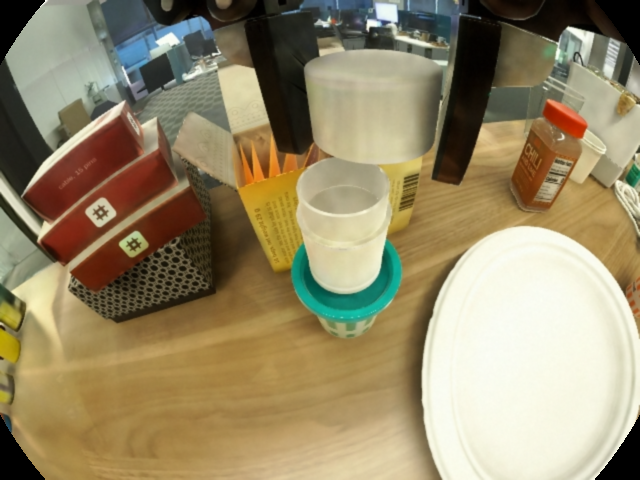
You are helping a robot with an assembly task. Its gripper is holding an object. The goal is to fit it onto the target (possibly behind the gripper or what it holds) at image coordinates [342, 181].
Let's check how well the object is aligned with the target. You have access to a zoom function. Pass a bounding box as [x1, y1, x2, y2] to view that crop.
[260, 0, 560, 300]
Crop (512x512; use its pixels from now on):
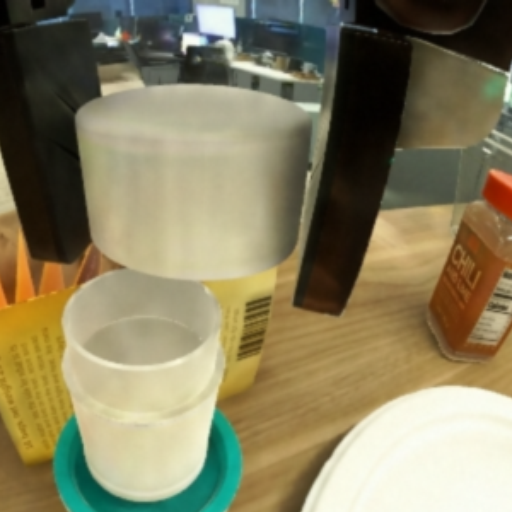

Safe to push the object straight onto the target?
Not yet. Move the object 9.2 mm left. Then guide it straight on.

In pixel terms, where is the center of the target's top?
(141, 309)

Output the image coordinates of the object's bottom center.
(194, 222)

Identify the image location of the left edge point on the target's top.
(61, 310)

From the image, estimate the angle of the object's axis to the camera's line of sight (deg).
63 deg

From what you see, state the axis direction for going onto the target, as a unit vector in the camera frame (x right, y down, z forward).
[0.10, 0.61, 0.79]

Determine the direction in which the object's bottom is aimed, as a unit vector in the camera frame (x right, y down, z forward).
[0.12, 0.61, 0.78]

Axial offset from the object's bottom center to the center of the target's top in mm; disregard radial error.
18.0 mm

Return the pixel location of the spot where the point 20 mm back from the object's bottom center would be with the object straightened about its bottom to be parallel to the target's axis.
(194, 99)

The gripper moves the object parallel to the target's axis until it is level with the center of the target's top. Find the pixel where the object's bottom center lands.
(191, 309)
